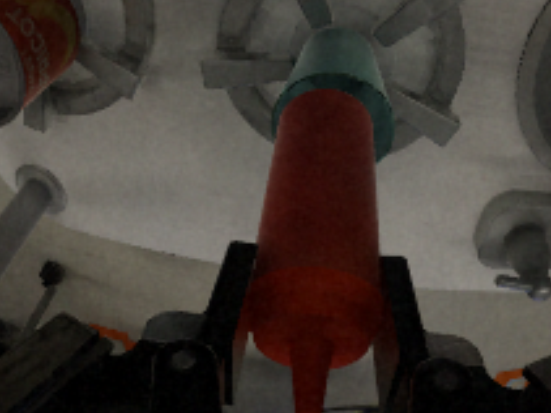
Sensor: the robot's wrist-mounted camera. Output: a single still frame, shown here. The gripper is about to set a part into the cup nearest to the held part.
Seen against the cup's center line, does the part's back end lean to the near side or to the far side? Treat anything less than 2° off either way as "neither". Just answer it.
far side
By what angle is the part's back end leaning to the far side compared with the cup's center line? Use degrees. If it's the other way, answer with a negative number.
3
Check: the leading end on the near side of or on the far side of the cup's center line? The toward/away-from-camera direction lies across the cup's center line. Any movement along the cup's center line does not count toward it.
near side
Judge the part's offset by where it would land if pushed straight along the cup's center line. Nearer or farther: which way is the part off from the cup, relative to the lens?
Nearer
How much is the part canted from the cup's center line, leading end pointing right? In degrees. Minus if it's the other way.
0
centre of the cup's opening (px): [332, 129]
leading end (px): [325, 127]
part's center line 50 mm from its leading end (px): [319, 222]
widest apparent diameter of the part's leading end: 94 px
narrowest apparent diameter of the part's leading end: 77 px
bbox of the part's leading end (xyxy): [279, 87, 372, 164]
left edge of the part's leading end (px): [279, 124]
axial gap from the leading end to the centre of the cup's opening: 9 mm
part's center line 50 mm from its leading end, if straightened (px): [318, 215]
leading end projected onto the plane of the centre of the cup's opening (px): [326, 116]
